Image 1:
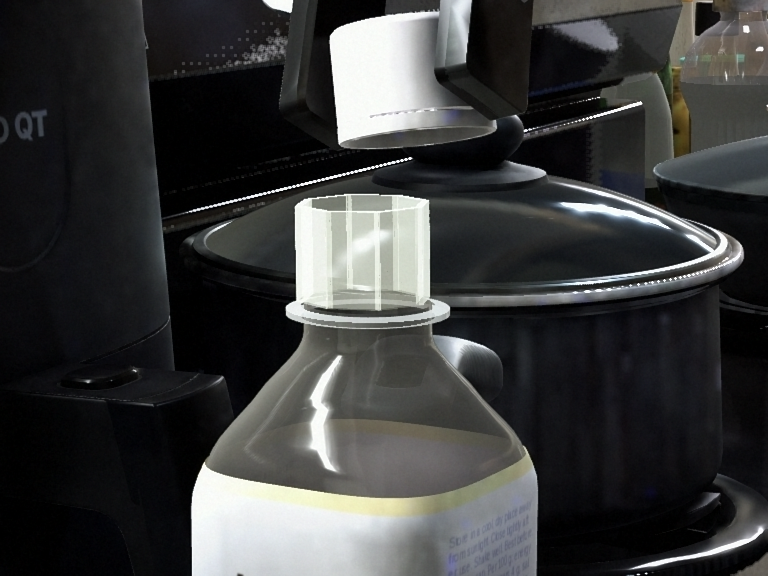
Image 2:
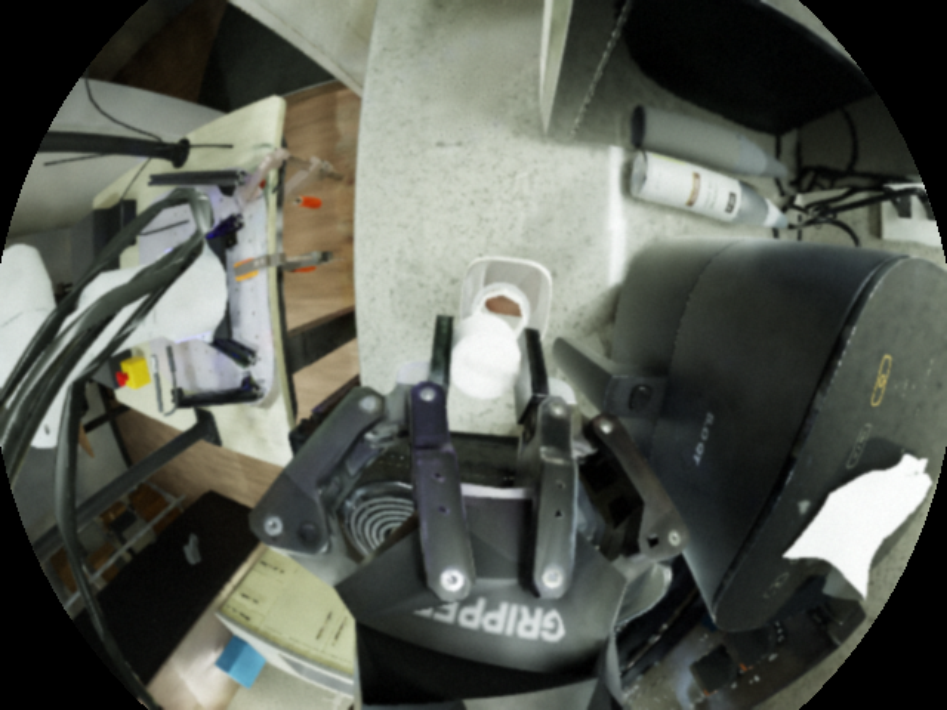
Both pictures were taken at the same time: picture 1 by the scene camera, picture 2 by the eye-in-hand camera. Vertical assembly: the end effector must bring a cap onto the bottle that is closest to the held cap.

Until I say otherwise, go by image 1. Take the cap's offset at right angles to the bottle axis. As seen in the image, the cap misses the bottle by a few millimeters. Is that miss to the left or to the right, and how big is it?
To the right, 11 mm
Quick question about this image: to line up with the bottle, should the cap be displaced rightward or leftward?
It should be displaced leftward.
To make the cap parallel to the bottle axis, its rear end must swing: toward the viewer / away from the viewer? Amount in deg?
11° toward
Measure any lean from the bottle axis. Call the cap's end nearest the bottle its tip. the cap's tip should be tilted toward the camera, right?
no
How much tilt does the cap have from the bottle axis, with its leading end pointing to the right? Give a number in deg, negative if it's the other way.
5
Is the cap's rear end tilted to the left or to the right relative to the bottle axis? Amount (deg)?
5° left
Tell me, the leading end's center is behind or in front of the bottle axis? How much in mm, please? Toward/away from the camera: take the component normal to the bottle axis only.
7 mm behind
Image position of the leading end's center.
(418, 139)
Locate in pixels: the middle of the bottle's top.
(362, 202)
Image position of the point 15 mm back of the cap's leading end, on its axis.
(409, 63)
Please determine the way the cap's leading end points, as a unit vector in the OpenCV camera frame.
[0.11, 0.99, -0.03]
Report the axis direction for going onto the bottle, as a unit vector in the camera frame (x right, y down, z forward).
[0.02, 0.99, 0.17]
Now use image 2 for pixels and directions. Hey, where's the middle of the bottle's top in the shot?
(500, 318)
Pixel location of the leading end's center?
(482, 345)
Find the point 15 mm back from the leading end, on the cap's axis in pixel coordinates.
(484, 359)
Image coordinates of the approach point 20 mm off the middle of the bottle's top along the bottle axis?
(497, 327)
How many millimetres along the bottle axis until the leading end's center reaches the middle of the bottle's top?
11 mm
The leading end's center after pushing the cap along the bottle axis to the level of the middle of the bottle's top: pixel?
(485, 339)
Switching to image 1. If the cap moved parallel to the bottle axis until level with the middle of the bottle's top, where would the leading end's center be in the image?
(419, 196)
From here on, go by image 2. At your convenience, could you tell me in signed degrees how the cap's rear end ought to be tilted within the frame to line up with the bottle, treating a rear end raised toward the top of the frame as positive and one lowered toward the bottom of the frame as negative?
+8°
